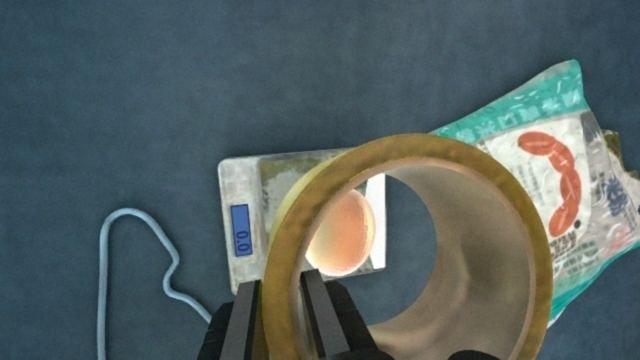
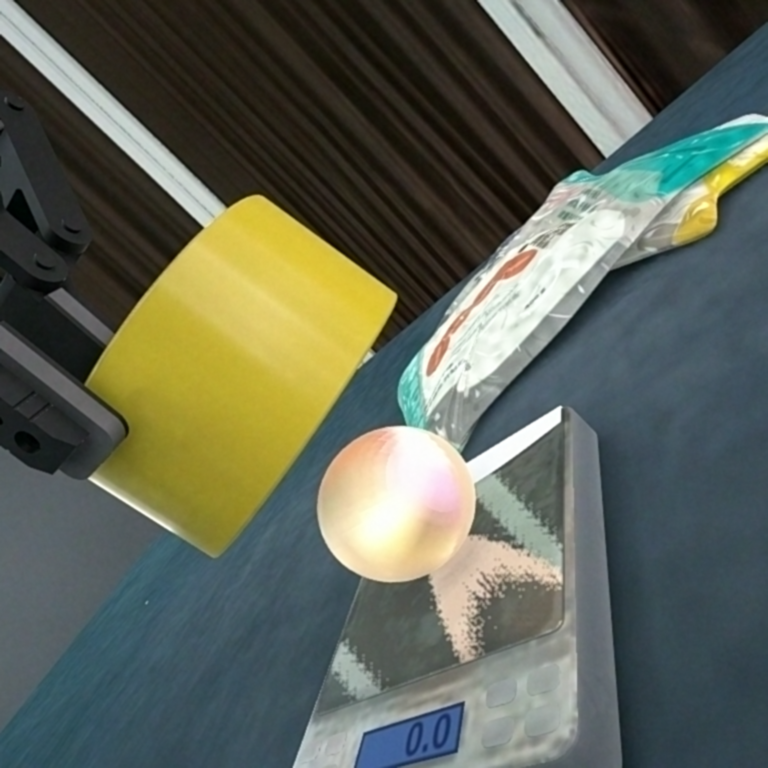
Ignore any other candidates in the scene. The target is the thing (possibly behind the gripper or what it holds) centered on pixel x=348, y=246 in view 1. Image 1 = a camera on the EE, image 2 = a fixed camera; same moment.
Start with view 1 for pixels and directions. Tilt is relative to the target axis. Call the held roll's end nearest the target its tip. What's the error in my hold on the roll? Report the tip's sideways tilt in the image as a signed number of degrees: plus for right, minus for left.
1.6°
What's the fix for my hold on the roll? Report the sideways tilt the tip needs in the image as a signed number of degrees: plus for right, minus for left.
-1.6°
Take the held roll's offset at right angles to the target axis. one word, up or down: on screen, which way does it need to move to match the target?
down
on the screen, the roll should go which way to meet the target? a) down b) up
a
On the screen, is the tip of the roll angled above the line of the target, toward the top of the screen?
No
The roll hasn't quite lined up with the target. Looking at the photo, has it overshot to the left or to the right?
It has overshot to the right.
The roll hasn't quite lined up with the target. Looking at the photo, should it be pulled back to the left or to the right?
It should be pulled back to the left.
